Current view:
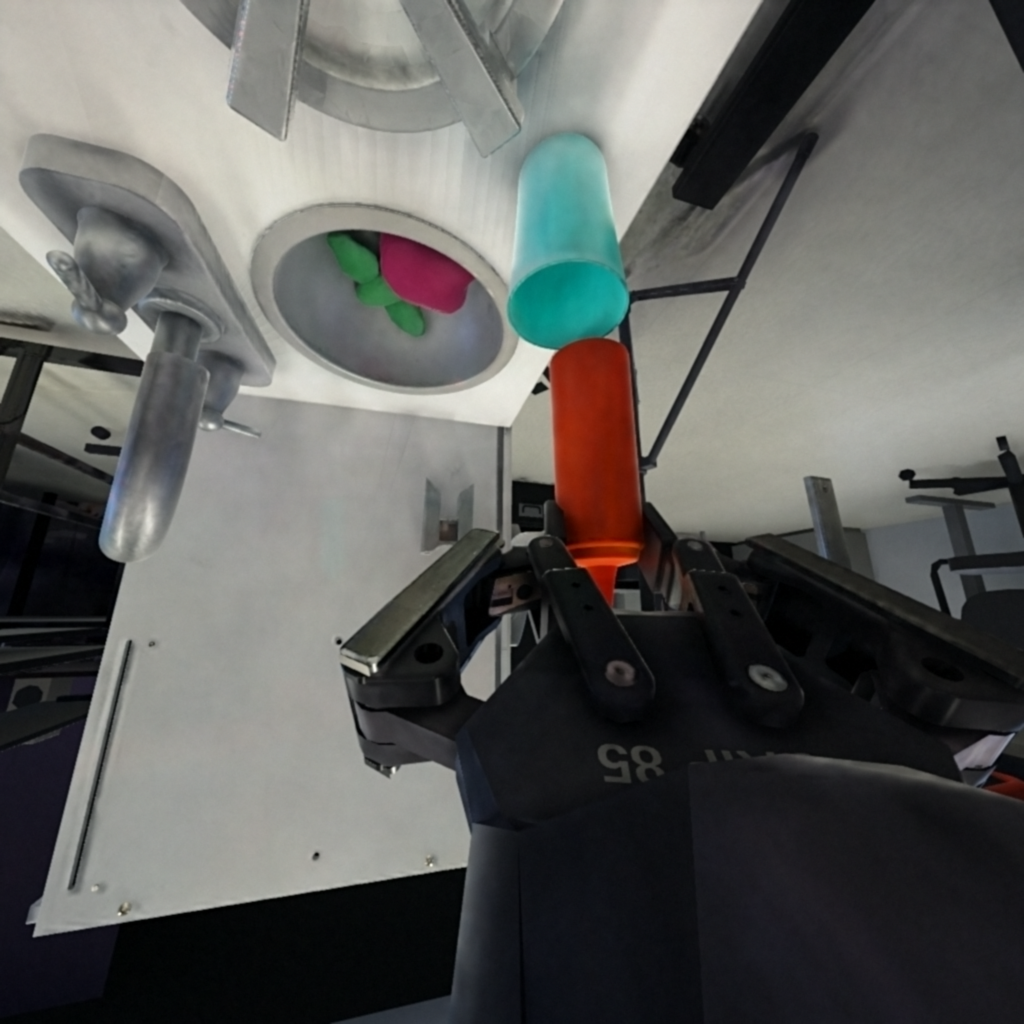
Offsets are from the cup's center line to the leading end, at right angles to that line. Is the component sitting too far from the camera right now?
Yes
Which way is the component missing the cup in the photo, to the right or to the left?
It's missing it to the right.
